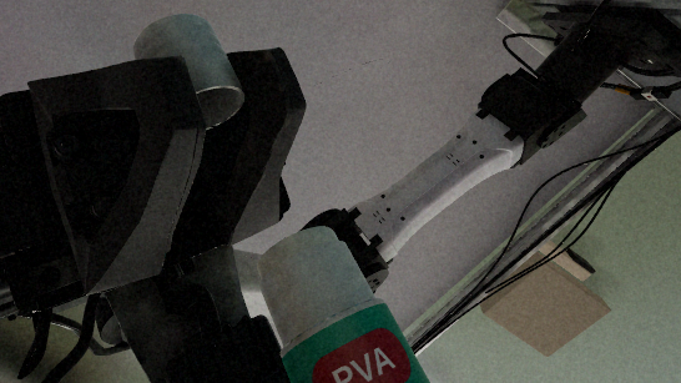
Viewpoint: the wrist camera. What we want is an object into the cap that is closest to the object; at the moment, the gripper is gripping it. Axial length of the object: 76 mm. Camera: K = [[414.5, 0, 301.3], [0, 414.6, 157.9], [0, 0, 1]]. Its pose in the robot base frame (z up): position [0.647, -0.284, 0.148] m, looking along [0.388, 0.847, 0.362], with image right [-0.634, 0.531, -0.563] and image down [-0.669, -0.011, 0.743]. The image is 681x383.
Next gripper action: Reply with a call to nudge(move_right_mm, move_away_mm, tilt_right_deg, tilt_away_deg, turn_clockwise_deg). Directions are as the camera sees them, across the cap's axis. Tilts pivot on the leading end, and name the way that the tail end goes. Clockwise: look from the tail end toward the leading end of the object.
nudge(-4.8, 8.3, 0, 14, 0)
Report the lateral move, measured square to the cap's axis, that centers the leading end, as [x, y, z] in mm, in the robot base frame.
[2.6, 3.8, 8.4]
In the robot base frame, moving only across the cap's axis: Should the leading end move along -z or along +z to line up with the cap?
+z
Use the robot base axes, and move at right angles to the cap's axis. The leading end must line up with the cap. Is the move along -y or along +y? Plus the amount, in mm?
+y, 3.8 mm
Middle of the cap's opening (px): (205, 111)
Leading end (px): (294, 247)
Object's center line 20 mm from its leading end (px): (346, 355)
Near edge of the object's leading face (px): (289, 233)
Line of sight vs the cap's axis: 63°
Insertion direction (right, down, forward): [-0.44, -0.86, 0.26]
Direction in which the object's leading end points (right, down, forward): [-0.42, -0.76, 0.49]
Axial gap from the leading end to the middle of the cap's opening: 36.8 mm
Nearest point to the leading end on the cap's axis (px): (273, 262)
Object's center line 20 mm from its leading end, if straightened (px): (345, 353)
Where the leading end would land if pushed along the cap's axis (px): (218, 85)
